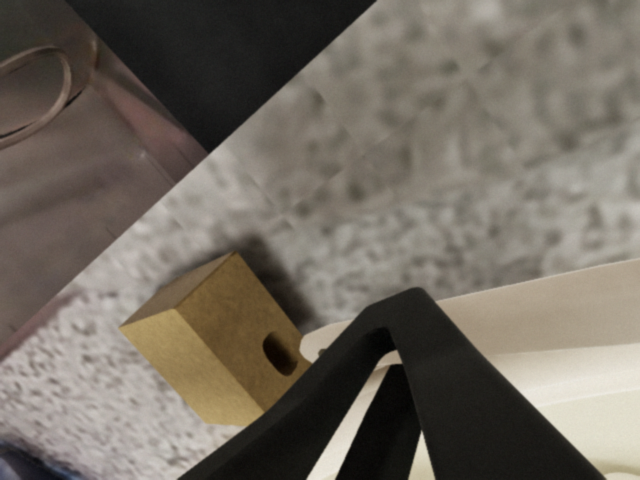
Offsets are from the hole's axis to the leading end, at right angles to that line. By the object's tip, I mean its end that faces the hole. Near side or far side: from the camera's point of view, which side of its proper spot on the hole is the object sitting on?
Near side
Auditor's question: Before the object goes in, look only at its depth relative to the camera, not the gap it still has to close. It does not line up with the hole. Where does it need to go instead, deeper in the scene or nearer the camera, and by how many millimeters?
Deeper in the scene, 4.9 mm
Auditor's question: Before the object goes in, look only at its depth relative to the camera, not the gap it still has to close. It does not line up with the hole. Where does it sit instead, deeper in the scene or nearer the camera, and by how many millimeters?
Nearer the camera, 4.9 mm
